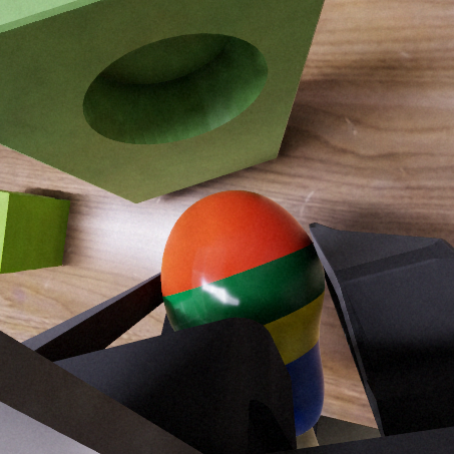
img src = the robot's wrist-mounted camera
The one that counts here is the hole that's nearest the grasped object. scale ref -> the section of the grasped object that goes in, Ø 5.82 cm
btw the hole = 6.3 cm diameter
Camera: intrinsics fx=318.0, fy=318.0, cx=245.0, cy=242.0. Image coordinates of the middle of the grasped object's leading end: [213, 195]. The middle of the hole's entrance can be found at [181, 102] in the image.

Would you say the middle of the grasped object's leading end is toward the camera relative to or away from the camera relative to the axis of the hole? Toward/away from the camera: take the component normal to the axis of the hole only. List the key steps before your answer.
Leading end at [213, 195], hole at [181, 102]
Gap along the axis ≈ 31.5 mm
Pushed straight in, it lands at [188, 118]
Its miss has a component of 17.3 px away from the camera
Scale that way ≈ 1.33 px/mm
Offset = 17.3 / 1.33 = 13.0 mm
Answer: Away
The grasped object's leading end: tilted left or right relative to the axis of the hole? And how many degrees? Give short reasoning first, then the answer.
Leading end at [213, 195]
50 mm back along its center line: [256, 319]
If it were straight, that would be at [254, 320]
The difference has a component of 2.2 px right
At about 2.64 px/mm, that's 2.2 / 2.64 = 0.8 mm
Its tail end leans asin(0.8 / 50) = 1° that way, so its leading end points left
Answer: 1° left
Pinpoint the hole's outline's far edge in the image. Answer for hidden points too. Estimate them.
[192, 137]
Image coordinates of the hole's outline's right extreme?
[267, 76]
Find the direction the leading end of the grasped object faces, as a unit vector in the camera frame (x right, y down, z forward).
[-0.33, -0.95, 0.02]
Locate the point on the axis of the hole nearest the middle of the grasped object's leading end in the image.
[209, 188]
